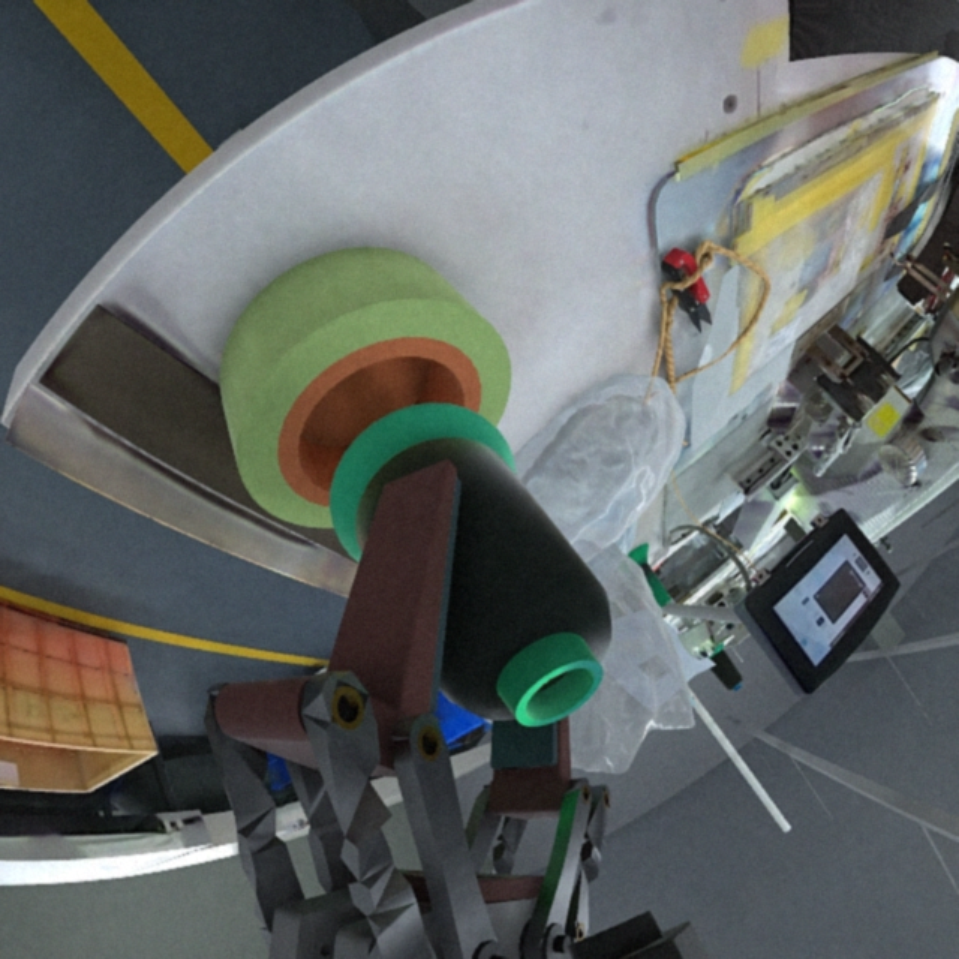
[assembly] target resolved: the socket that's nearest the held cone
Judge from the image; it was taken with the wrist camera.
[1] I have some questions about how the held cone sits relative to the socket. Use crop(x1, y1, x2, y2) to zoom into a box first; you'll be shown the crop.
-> crop(220, 380, 730, 890)
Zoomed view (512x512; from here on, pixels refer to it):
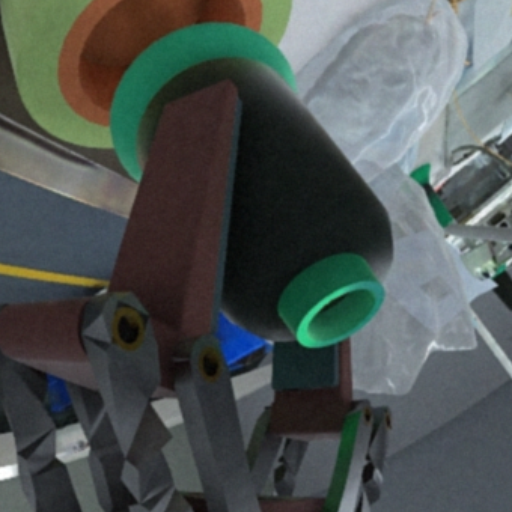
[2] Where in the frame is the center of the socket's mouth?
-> (165, 52)
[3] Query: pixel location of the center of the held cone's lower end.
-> (206, 115)
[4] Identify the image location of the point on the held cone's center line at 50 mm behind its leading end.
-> (258, 202)
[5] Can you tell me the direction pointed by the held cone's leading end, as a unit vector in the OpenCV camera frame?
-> [-0.38, -0.46, 0.80]
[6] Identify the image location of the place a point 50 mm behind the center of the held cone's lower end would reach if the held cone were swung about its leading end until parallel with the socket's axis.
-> (276, 232)
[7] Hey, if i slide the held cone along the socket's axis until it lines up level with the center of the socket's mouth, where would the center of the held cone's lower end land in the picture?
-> (171, 56)
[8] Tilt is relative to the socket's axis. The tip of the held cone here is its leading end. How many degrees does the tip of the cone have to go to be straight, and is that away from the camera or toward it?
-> 24°, toward the camera
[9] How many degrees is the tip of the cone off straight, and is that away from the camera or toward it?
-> 24°, away from the camera
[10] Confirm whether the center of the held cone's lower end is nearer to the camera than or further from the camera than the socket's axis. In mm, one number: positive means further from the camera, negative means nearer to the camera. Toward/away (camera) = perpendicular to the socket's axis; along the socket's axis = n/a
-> 4.1
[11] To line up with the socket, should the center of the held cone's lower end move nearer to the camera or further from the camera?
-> nearer
